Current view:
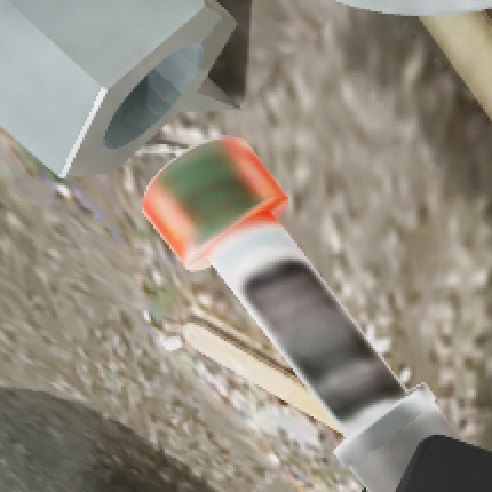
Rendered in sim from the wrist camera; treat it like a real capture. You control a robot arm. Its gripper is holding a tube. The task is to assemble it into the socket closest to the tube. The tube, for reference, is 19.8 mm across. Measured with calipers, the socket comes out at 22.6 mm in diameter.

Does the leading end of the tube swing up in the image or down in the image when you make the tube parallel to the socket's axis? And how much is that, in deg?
10° down

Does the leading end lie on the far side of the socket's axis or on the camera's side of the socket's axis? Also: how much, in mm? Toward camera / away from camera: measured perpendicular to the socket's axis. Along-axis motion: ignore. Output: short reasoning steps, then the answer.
Leading end at (190, 170), socket at (155, 97)
Gap along the axis ≈ 12.3 mm
Pushed straight in, it lands at (129, 114)
Its miss has a component of 7.1 px towards the camera
Scale that way ≈ 1.81 px/mm
Offset = 7.1 / 1.81 = 3.9 mm
=> 3.9 mm to the camera's side

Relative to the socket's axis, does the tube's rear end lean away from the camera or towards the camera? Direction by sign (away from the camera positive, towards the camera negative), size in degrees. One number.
-9
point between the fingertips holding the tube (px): (434, 466)
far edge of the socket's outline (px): (167, 110)
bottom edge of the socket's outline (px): (106, 148)
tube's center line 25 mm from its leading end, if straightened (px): (307, 277)
